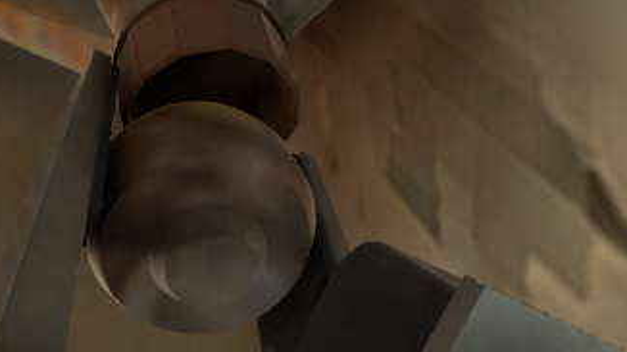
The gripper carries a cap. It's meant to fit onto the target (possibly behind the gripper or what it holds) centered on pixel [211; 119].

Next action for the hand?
Tilt the cap's tail end 3 degrees left and 19 degrees to the far side, pivoting on its leading end. Shift the cap 0.007 m right and 0.010 m to the near side. Then slide it straight on.
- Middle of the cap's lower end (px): [193, 196]
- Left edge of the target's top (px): [122, 136]
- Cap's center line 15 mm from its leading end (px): [202, 235]
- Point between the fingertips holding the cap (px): [185, 147]
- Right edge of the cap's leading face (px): [292, 174]
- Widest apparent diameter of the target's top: 181 px
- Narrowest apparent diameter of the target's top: 135 px
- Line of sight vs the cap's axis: 29 degrees
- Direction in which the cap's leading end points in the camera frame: [-0.13, -0.46, 0.88]
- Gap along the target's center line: 0.011 m
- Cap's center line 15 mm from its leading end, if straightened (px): [203, 254]
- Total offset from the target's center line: 0.012 m
